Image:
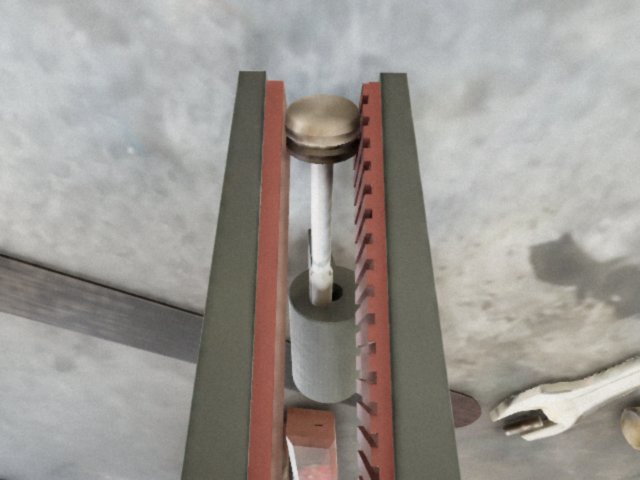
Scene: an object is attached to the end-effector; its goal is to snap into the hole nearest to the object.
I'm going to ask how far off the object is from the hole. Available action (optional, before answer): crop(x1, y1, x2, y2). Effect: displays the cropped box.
crop(250, 220, 400, 370)
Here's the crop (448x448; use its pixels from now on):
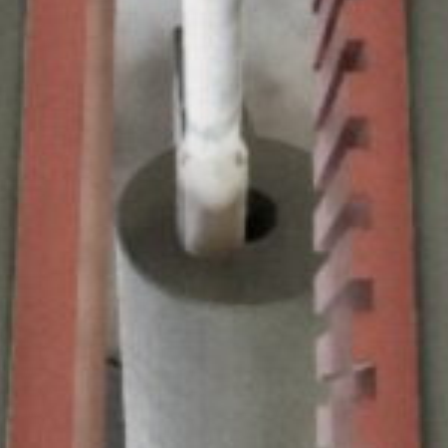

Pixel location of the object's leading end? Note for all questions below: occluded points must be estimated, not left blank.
(211, 233)

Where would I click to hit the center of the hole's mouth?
(238, 214)

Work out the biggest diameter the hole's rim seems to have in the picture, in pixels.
82

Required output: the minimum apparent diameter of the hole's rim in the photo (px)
56

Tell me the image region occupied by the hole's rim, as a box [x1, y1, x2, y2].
[197, 186, 280, 242]

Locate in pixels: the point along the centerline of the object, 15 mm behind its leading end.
(212, 121)

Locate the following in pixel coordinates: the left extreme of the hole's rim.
(197, 213)

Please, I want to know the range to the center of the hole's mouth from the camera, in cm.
12.4 cm

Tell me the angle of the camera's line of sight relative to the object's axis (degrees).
38.1

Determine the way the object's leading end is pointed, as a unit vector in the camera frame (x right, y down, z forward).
[0.00, 0.72, 0.70]

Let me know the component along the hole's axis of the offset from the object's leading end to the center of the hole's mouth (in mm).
1.6

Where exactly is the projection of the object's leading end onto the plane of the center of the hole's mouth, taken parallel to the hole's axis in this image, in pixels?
(211, 246)

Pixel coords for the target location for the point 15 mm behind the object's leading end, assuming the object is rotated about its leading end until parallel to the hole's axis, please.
(212, 105)

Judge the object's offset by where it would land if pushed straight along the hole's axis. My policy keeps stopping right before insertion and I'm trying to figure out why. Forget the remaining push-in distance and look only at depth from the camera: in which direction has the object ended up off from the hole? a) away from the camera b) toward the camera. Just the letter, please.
b

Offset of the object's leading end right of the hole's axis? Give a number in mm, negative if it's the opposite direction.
-2.5

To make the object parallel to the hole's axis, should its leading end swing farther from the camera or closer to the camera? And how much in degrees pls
7.2° closer

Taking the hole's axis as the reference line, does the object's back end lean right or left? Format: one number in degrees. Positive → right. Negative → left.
0.1
